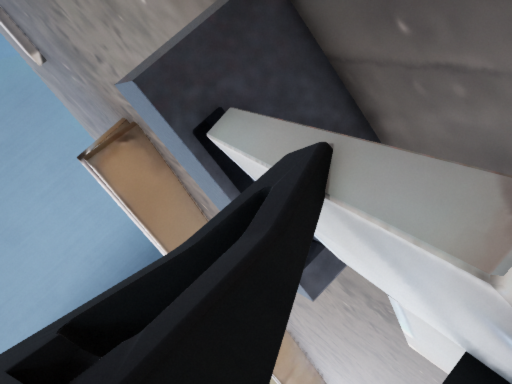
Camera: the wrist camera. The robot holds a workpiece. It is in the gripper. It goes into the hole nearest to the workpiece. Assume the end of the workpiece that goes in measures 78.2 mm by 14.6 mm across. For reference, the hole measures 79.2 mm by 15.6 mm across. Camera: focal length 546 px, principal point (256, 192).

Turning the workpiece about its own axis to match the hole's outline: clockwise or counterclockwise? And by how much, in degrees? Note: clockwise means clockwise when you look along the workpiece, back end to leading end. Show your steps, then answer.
Across its leading end, its midline runs from (275, 200) to (299, 172)
Matched to the hole, that would run from (273, 198) to (301, 174)
So it's rolled about 8° counterclockwise
Answer: Clockwise, 8°
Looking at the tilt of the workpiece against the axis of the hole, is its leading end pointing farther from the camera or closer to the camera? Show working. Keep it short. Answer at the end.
Leading end at (287, 186)
50 mm back along its center line: (342, 216)
If it were straight, that would be at (362, 205)
The difference has a component of 15.1 px closer to the camera
At about 2.6 px/mm, that's 15.1 / 2.6 = 5.8 mm
Its back end leans asin(5.8 / 50) = 7° that way, so its leading end points farther from the camera
Answer: Farther
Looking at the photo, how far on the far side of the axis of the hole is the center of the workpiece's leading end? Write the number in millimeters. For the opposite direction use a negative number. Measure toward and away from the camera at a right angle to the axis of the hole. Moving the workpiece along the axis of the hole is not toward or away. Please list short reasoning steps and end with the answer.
Leading end at (287, 186), hole at (264, 192)
Gap along the axis ≈ 11.2 mm
Pushed straight in, it lands at (274, 183)
Its miss has a component of 7.5 px farther from the camera
Scale that way ≈ 2.14 px/mm
Offset = 7.5 / 2.14 = 3.5 mm
Answer: 3.5
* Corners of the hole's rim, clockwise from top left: (191, 131), (220, 105), (326, 245), (302, 270)
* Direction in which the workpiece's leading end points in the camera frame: [-0.29, -0.20, 0.94]
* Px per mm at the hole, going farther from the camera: 2.2
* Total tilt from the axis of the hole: 9°
